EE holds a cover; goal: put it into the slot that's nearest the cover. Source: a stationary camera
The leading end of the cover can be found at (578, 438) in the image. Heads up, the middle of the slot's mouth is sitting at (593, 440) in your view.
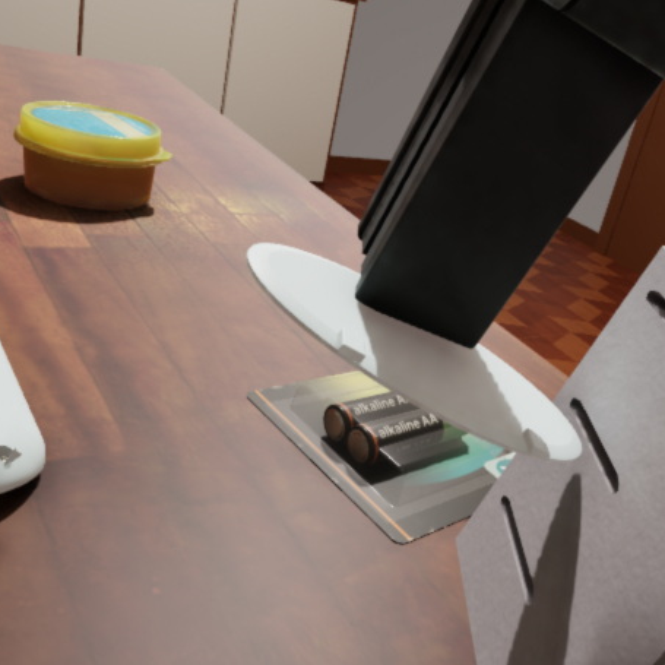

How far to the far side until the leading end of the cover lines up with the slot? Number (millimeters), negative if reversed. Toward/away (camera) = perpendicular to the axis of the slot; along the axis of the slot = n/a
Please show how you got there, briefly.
Leading end at (578, 438), slot at (593, 440)
Gap along the axis ≈ 1.8 mm
Pushed straight in, it lands at (585, 442)
Its miss has a component of 6.0 px to the far side
Scale that way ≈ 2.7 px/mm
Offset = 6.0 / 2.7 = 2.2 mm
So: -2.2

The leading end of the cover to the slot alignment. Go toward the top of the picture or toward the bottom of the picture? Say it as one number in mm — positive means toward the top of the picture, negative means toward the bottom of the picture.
+0.9

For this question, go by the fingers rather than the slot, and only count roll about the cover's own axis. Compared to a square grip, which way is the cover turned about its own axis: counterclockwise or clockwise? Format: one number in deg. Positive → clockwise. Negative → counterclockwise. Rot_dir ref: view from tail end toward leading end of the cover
-6

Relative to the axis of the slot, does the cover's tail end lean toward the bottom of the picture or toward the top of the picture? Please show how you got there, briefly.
Leading end at (578, 438)
50 mm back along its center line: (353, 312)
If it were straight, that would be at (339, 330)
The difference has a component of 21.4 px toward the top of the picture
At about 6.1 px/mm, that's 21.4 / 6.1 = 3.5 mm
Its tail end leans asin(3.5 / 50) = 4° that way, so its leading end points toward the bottom of the picture
So: Up

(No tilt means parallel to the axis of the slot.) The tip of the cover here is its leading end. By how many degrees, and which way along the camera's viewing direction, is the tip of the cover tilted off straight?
4° away from the camera

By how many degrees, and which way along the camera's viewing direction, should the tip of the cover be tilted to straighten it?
4° toward the camera
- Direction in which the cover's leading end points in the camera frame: [0.76, 0.48, 0.44]
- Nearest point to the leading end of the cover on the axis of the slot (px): (585, 436)
